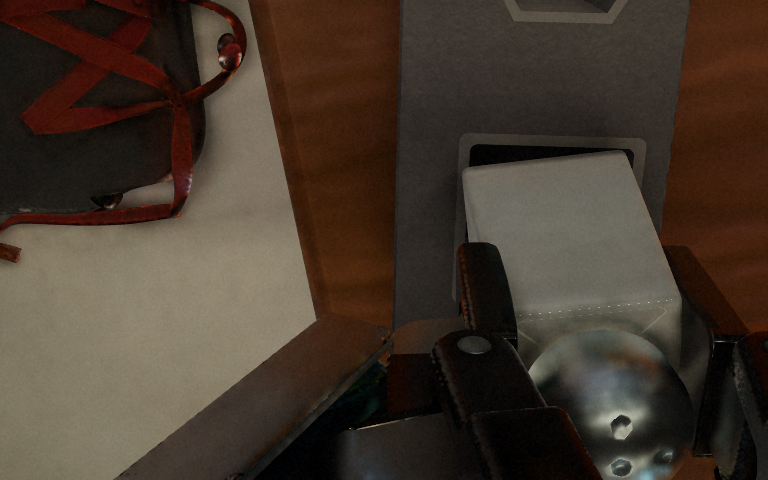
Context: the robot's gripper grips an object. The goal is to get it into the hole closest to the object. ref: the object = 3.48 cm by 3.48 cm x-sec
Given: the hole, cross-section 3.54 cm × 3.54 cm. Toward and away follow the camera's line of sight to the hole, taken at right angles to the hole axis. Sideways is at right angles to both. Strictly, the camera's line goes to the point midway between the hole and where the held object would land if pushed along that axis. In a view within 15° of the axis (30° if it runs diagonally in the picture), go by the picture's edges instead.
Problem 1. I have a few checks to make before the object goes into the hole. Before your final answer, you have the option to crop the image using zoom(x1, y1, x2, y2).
zoom(290, 30, 740, 480)
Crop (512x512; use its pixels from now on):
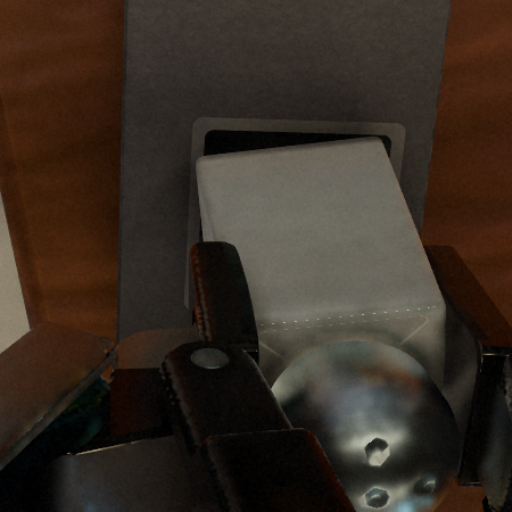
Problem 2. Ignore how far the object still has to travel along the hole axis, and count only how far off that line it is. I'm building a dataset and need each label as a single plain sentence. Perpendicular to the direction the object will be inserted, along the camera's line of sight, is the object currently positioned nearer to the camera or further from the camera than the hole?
It is positioned further from the camera.
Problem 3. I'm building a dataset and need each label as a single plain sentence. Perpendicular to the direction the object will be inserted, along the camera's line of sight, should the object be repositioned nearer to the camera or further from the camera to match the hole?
It should be repositioned nearer to the camera.
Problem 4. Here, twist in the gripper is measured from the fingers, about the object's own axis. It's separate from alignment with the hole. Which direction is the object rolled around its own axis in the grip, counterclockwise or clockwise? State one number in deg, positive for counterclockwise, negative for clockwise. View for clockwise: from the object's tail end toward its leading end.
+7.3
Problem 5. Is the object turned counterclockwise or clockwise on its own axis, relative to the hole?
Counterclockwise
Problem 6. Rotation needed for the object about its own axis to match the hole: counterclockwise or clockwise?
Clockwise
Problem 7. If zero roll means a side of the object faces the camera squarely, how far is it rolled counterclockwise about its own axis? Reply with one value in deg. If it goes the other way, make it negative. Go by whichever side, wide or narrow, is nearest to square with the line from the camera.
-12.1
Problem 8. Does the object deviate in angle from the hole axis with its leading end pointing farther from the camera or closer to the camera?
Closer
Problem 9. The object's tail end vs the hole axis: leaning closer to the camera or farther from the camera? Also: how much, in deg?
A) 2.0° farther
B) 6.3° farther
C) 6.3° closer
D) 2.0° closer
B
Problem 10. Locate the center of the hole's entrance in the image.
[290, 220]
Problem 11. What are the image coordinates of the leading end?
[292, 227]
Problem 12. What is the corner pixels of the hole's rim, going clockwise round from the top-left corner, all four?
[205, 129], [392, 135], [372, 306], [195, 300]
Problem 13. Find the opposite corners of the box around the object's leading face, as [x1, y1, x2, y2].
[194, 133, 384, 313]
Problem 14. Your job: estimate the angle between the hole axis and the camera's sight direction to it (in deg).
20.0°
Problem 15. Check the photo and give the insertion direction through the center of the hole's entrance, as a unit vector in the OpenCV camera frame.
[0.05, -0.34, 0.94]
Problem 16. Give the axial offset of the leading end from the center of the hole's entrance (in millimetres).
2.0 mm
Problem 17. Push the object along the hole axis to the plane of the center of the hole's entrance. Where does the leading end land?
[291, 224]
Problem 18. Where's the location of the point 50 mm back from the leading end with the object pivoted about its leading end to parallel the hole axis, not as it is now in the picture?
[332, 338]
